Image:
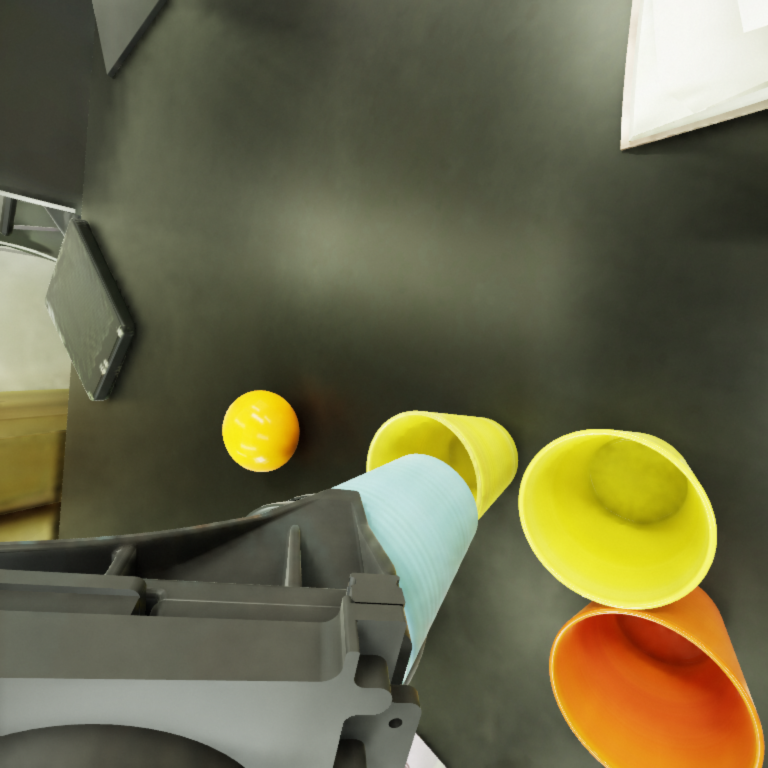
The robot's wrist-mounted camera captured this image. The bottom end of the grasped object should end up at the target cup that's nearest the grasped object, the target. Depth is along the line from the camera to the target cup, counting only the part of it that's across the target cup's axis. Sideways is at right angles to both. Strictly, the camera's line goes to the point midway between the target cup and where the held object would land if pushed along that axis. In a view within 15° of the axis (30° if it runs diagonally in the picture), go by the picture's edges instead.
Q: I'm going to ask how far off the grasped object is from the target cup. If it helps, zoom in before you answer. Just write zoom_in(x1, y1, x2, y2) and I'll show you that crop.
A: zoom_in(320, 370, 650, 700)
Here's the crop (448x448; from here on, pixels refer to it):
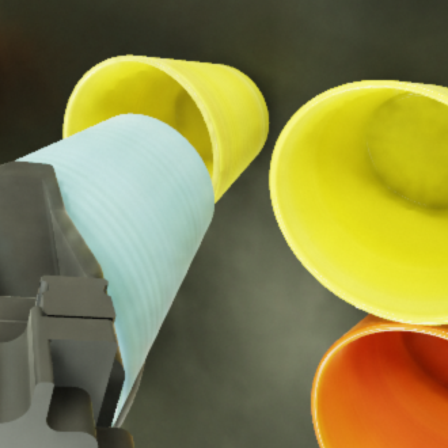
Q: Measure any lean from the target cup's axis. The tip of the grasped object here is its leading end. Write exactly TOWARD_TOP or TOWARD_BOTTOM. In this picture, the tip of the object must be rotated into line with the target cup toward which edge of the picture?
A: TOWARD_BOTTOM
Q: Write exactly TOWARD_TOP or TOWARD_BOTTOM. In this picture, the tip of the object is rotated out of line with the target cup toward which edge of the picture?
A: TOWARD_TOP
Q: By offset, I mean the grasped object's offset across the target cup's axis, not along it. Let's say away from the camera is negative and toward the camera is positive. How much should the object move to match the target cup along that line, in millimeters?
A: -11.9 mm
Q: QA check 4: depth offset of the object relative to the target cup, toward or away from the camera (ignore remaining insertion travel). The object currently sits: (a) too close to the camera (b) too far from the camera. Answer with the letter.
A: a
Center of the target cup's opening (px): [133, 147]
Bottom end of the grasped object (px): [150, 178]
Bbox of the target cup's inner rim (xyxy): [67, 61, 213, 234]
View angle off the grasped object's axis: 43.6°
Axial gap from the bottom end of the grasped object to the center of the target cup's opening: 13.9 mm
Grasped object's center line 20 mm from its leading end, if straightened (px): [120, 191]
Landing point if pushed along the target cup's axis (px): [168, 169]
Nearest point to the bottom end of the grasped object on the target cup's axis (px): [114, 155]
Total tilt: 14.2°
